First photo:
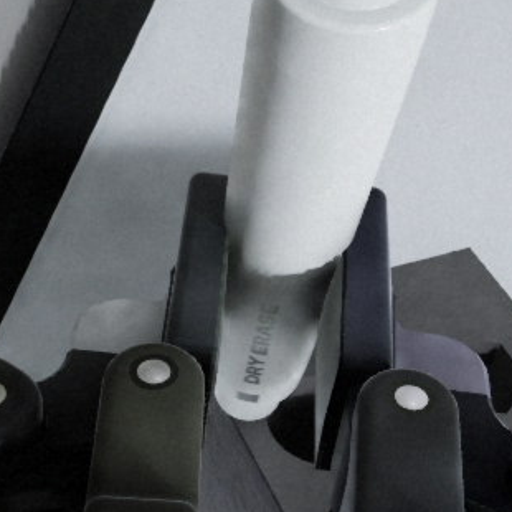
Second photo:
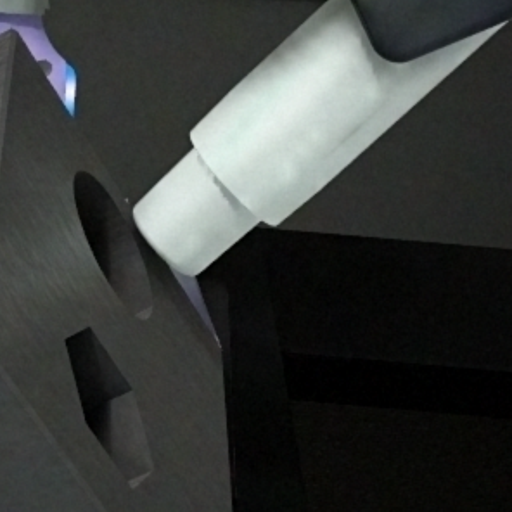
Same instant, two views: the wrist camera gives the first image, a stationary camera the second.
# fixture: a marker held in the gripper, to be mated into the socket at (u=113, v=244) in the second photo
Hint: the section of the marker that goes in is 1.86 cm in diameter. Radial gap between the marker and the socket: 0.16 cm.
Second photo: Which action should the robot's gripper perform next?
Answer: Tilt the marker's back end 17° down in the image, pivoting on its leading end. Move the marker 2.8 mm up in the image and 15.1 mm towards the camera. Then guide it straight in.
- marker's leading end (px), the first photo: [247, 390]
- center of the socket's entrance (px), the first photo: [322, 419]
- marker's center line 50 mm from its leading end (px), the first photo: [277, 268]
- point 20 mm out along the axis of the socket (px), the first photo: [340, 351]
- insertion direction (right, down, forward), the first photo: [-0.06, 0.66, 0.75]
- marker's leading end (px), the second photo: [161, 244]
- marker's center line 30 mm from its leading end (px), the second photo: [317, 101]
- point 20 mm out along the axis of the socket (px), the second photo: [246, 182]
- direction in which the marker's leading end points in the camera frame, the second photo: [-0.71, 0.66, 0.23]
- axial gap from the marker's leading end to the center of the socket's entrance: 2.2 mm
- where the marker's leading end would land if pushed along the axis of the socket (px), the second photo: [147, 250]
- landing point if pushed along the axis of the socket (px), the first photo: [246, 397]
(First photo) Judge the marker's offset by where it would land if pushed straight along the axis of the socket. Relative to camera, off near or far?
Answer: Far
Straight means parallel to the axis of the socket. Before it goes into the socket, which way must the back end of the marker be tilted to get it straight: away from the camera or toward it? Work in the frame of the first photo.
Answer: The back end must be tilted 17° away from the camera.
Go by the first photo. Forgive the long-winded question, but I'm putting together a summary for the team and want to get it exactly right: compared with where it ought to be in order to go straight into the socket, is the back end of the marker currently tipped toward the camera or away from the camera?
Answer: Toward
